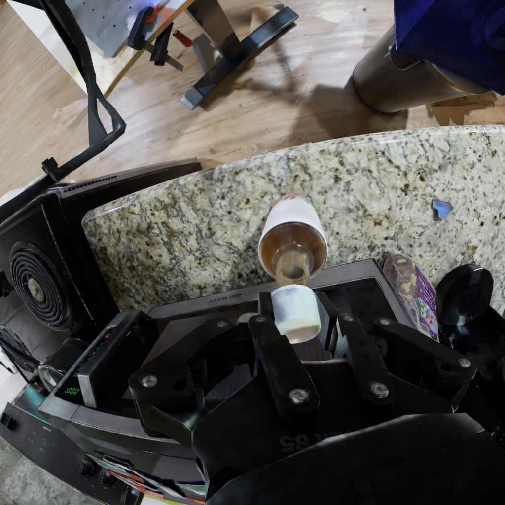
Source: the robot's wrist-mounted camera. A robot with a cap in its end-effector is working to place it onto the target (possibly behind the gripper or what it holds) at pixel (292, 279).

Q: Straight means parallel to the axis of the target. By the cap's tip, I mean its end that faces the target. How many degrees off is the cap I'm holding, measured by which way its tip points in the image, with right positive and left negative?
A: -5°

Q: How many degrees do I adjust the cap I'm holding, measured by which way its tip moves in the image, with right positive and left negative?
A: 5°

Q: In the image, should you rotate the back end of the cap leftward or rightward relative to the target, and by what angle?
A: Leftward, 5°

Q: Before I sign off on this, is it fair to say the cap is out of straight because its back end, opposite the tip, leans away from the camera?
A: Yes

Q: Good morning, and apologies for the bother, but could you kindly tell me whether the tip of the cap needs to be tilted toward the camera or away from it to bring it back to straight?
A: Away
